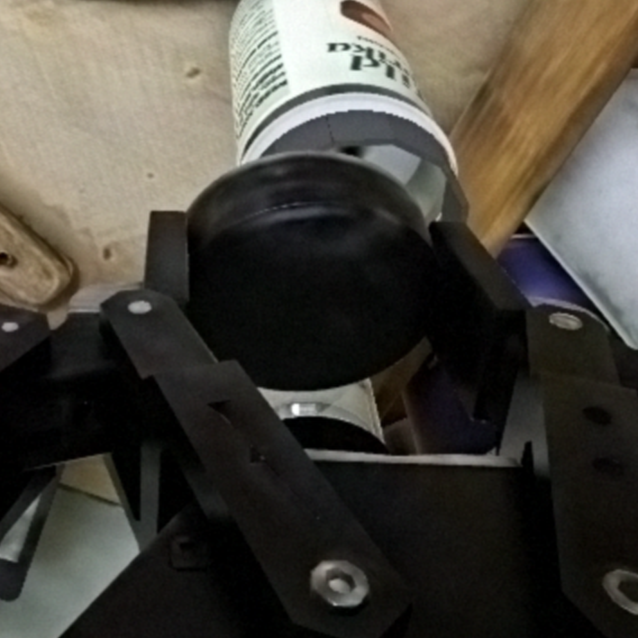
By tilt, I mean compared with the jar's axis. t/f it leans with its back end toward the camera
false
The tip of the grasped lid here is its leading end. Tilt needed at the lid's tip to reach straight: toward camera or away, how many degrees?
Away, 3.7°
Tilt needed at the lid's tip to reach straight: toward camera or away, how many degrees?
Away, 3.7°
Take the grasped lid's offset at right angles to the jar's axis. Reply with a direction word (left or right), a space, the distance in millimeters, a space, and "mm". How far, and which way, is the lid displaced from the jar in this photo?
left 12 mm
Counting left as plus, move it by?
-12 mm
